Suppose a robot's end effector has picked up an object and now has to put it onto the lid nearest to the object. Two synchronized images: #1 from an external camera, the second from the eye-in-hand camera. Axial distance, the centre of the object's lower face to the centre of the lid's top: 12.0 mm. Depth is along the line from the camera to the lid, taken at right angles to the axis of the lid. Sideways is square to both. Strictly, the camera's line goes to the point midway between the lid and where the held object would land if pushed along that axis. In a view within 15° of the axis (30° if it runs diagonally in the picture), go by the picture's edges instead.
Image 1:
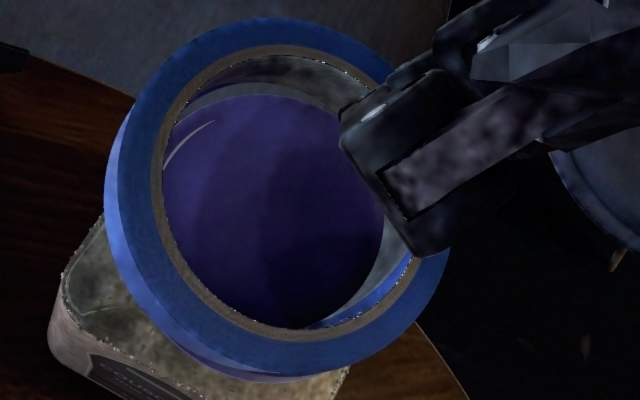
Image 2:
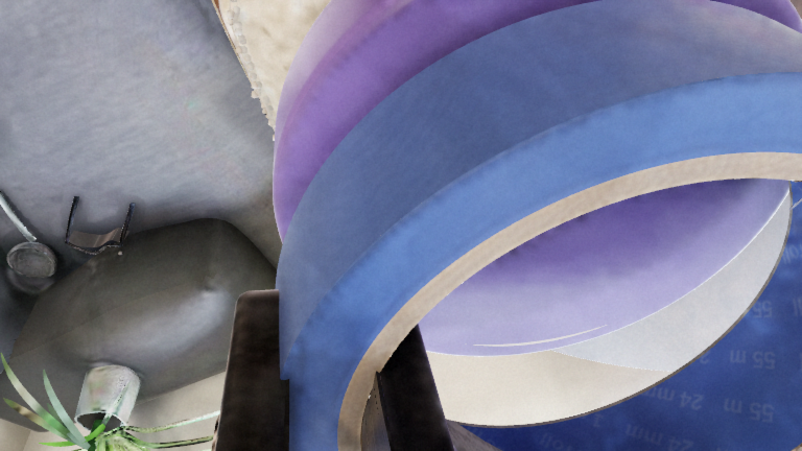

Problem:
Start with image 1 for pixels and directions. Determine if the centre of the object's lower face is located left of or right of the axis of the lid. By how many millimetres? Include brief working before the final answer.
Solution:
Leading end at (271, 203), lid at (284, 226)
Gap along the axis ≈ 12.0 mm
Pushed straight on, it lands at (260, 215)
Its miss has a component of 24.1 px left
Scale that way ≈ 3.05 px/mm
Offset = 24.1 / 3.05 = 7.9 mm
=> 7.9 mm left
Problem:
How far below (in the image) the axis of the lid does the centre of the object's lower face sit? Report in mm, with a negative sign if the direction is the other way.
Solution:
-2.6
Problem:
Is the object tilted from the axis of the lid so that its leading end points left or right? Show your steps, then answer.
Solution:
Leading end at (271, 203)
20 mm back along its center line: (296, 191)
If it were straight, that would be at (293, 181)
The difference has a component of 3.3 px right
At about 3.45 px/mm, that's 3.3 / 3.45 = 1.0 mm
Its rear end leans asin(1.0 / 20) = 3° that way, so its leading end points left
=> left
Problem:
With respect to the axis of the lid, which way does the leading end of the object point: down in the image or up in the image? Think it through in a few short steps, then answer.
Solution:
Leading end at (271, 203)
20 mm back along its center line: (296, 191)
If it were straight, that would be at (293, 181)
The difference has a component of 8.7 px down in the image
At about 3.39 px/mm, that's 8.7 / 3.39 = 2.6 mm
Its rear end leans asin(2.6 / 20) = 7° that way, so its leading end points up in the image
=> up
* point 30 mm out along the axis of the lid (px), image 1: (317, 196)
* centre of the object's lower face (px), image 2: (569, 291)
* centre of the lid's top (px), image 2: (540, 212)
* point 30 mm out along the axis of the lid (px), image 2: (594, 358)
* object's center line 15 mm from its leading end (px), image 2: (606, 360)
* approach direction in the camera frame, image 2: [-0.09, -0.70, 0.71]
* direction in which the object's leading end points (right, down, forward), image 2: [-0.15, -0.60, 0.78]
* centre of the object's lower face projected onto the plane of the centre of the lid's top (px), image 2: (550, 241)
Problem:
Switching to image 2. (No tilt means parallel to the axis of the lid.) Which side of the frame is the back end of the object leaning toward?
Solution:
Right
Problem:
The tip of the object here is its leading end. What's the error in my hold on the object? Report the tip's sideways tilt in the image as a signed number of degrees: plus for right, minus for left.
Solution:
-6°
